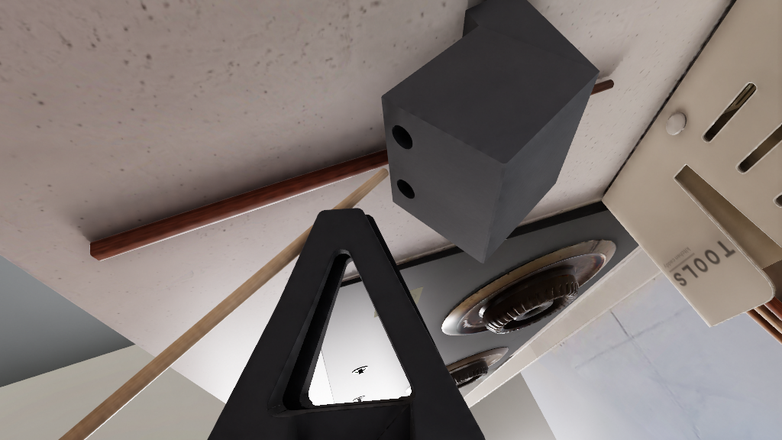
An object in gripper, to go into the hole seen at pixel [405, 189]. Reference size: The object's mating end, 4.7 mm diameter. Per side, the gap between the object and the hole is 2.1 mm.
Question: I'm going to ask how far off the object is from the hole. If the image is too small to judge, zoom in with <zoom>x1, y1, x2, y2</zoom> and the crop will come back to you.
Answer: <zoom>320, 110, 450, 240</zoom>
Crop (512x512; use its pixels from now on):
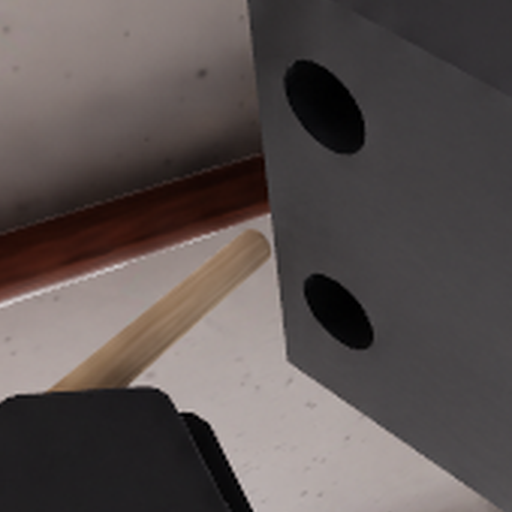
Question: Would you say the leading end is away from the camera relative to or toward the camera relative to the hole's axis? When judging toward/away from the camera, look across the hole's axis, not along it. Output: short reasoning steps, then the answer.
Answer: Leading end at [262, 240], hole at [337, 312]
Gap along the axis ≈ 4.6 mm
Pushed straight in, it lands at [297, 211]
Its miss has a component of 34.5 px toward the camera
Scale that way ≈ 5.04 px/mm
Offset = 34.5 / 5.04 = 6.8 mm
Answer: toward
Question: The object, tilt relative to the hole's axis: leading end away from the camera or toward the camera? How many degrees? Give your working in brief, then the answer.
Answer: If it were straight, the object would be seen about 63° from end-on
It's seen about 71° from end-on
Its back end leans 71 - 63 = 8° away from the camera, so its leading end points toward the camera
Answer: toward, 8 deg
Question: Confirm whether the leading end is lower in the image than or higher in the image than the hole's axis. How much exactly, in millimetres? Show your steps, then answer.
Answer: Leading end at [262, 240], hole at [337, 312]
Gap along the axis ≈ 4.6 mm
Pushed straight in, it lands at [297, 211]
Its miss has a component of 103.1 px up in the image
Scale that way ≈ 10.78 px/mm
Offset = 103.1 / 10.78 = 9.6 mm
Answer: higher, 9.6 mm
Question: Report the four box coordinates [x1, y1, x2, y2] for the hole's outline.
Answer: [303, 273, 373, 350]
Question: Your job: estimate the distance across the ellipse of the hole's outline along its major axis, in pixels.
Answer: 94 px
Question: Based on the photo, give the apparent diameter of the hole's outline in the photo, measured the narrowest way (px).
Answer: 43 px
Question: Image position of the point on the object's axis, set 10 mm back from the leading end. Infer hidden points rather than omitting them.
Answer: [180, 310]
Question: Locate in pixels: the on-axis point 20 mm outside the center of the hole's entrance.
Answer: [189, 443]
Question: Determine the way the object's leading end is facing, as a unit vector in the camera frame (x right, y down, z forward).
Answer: [0.72, -0.65, 0.25]
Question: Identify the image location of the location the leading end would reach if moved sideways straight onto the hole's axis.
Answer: [305, 341]
